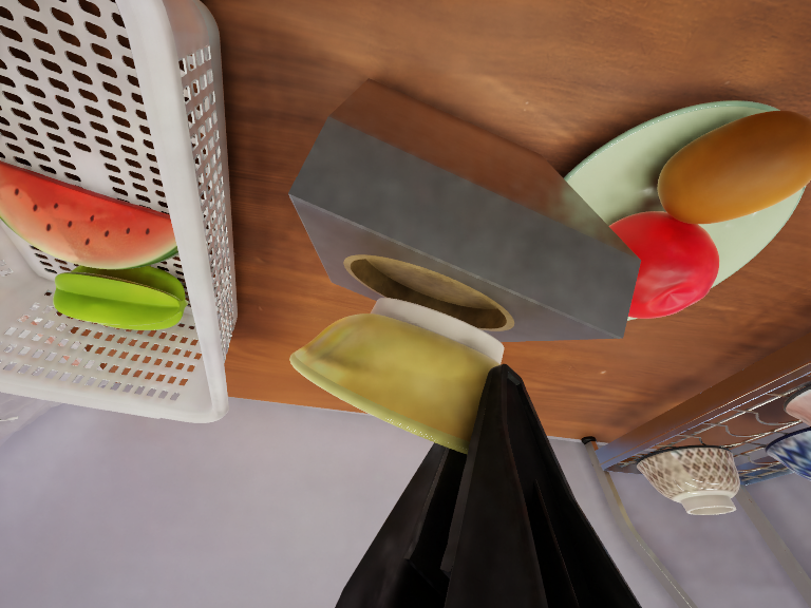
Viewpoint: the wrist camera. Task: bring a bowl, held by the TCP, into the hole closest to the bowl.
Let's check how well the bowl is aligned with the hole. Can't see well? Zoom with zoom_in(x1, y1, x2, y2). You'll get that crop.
zoom_in(230, 60, 640, 470)
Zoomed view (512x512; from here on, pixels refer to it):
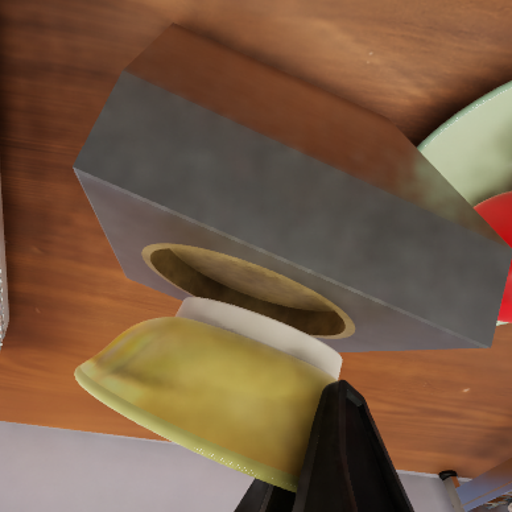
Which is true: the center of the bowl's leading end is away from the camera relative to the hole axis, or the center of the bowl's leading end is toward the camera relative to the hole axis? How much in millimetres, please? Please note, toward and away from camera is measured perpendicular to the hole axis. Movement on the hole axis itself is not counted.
Can't tell exactly from this view: probably between 12.0 mm toward and 1.0 mm toward. I'd look again from closer, or from another side.
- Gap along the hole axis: 12.2 mm
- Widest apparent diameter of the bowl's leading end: 170 px
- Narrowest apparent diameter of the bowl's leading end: 26 px
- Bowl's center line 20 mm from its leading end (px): (242, 376)
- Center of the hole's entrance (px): (243, 297)
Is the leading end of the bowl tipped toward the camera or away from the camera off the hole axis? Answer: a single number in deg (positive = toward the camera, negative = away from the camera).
1
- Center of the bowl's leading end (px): (260, 330)
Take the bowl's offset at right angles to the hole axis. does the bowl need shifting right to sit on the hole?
no
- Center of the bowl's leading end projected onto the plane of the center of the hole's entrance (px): (269, 303)
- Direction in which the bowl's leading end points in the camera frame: [0.37, -0.91, 0.18]
